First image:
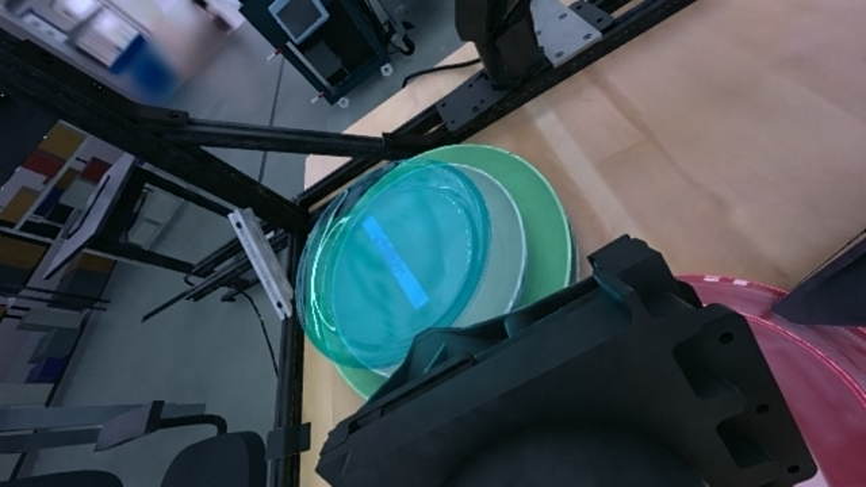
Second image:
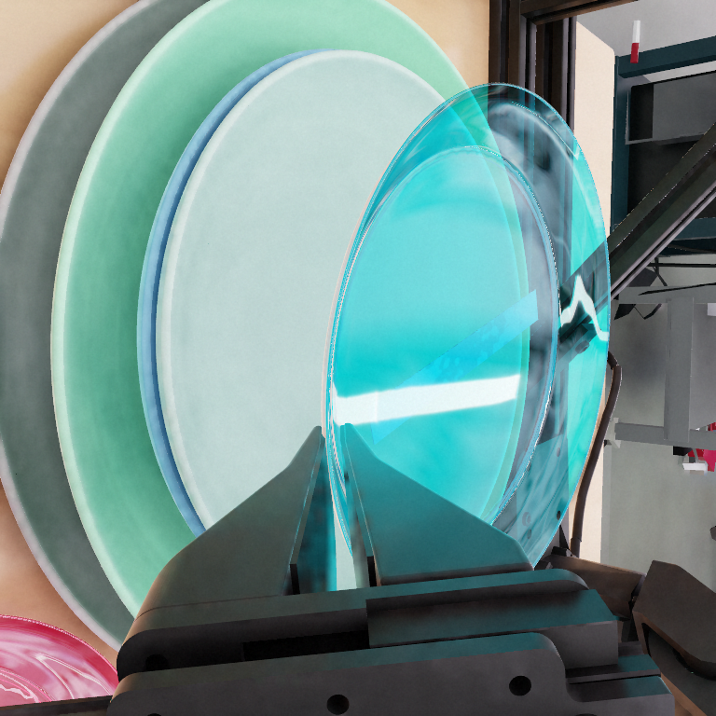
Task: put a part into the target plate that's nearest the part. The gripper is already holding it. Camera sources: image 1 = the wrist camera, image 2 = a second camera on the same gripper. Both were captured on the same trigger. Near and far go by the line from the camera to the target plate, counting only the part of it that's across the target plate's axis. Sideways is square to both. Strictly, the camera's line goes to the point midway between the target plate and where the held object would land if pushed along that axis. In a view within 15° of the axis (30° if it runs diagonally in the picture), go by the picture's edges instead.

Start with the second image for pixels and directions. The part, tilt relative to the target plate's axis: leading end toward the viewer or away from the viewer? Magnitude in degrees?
0°

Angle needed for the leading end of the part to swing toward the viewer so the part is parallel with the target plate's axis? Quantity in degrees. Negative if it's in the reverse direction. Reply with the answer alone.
0

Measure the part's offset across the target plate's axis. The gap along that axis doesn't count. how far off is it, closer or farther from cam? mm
closer, 17.9 mm

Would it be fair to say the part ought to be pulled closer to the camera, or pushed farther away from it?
pushed

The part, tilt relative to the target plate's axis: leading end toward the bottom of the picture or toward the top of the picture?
up

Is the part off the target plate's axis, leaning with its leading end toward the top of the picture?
yes

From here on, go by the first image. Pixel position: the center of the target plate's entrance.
(412, 258)

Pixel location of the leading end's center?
(392, 256)

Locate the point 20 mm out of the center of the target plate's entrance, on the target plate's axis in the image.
(399, 250)

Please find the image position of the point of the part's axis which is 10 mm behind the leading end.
(384, 250)

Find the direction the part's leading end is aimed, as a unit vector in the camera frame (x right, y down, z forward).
[0.41, 0.41, 0.81]

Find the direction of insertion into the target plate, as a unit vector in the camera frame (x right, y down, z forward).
[0.48, 0.39, 0.78]

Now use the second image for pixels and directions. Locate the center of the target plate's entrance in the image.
(389, 337)

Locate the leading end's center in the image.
(464, 357)

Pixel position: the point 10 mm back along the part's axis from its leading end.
(492, 361)

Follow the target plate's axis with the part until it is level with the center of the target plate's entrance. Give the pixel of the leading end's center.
(358, 352)

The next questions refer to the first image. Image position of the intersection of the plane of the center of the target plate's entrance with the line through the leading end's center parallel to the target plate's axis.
(421, 273)
